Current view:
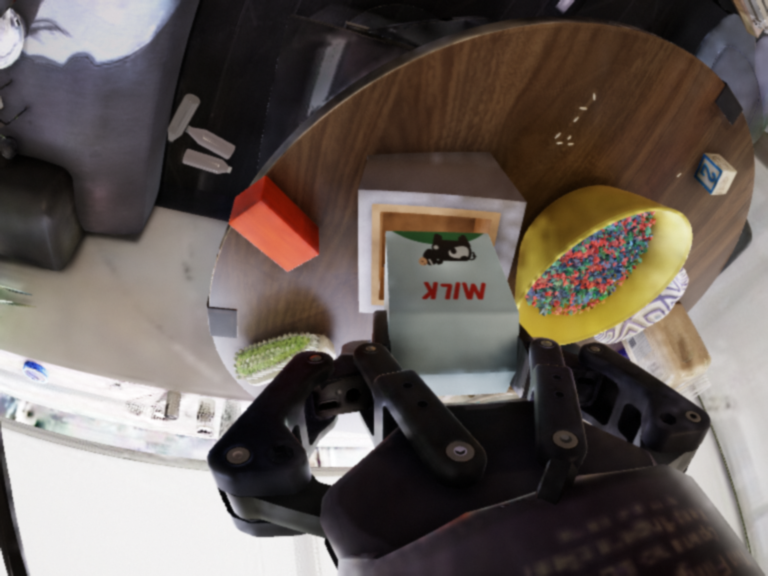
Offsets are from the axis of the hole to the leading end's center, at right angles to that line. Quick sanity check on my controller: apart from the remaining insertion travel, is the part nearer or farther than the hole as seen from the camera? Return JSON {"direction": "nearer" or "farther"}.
{"direction": "farther"}
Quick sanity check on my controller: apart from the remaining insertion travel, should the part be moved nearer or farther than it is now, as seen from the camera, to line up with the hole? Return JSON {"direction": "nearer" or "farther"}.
{"direction": "nearer"}
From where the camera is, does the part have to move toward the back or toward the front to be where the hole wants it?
front
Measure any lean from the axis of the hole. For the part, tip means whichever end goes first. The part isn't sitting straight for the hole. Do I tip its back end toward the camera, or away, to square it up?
Toward
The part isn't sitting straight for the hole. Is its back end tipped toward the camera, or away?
Away
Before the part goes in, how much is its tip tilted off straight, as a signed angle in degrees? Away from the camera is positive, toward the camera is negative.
-8°
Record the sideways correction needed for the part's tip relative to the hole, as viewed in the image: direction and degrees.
Right, 2°
